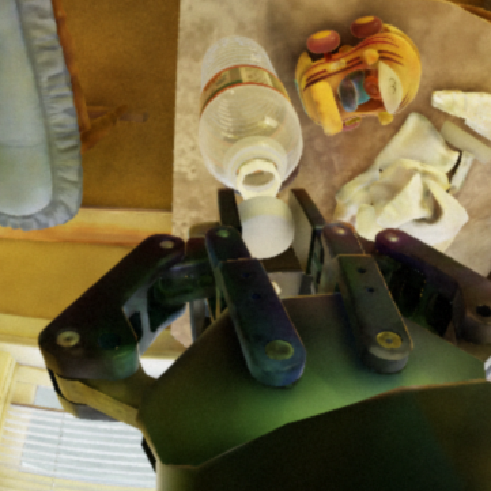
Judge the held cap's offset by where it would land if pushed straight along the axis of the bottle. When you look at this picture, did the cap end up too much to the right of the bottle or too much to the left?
left

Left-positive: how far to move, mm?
-3 mm

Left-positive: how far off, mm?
3 mm

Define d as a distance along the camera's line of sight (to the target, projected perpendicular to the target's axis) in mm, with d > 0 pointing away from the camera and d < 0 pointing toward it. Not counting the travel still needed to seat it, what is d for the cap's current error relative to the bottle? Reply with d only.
-6

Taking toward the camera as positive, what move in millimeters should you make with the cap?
-6 mm

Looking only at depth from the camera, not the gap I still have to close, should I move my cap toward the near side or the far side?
Toward the far side.
